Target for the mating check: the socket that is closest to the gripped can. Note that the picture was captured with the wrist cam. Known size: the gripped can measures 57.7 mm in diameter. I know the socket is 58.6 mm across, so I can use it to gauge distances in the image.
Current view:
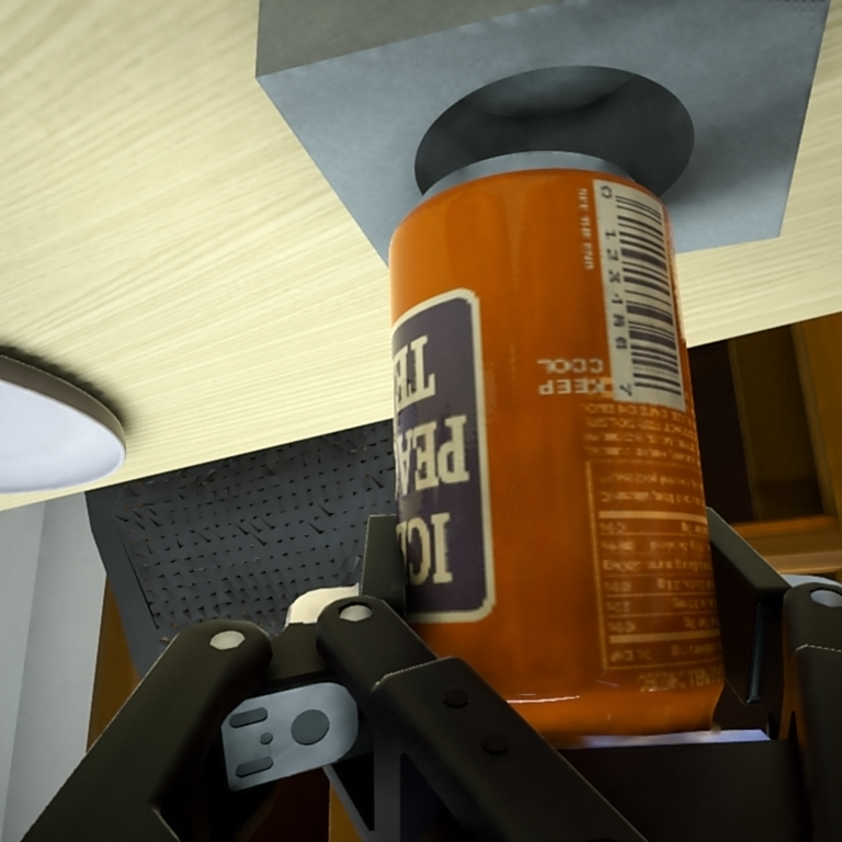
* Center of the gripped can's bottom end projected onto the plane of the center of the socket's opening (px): (521, 166)
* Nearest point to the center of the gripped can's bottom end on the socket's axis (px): (554, 209)
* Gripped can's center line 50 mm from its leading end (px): (541, 443)
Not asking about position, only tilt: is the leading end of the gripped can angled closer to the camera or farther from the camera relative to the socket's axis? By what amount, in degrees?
Closer, 5 degrees
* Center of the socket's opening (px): (551, 166)
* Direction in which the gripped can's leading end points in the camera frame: [-0.04, -0.97, 0.23]
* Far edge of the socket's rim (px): (554, 237)
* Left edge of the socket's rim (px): (416, 182)
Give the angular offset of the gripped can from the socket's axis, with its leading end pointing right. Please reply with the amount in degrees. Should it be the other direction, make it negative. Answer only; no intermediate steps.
0
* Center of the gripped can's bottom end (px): (524, 210)
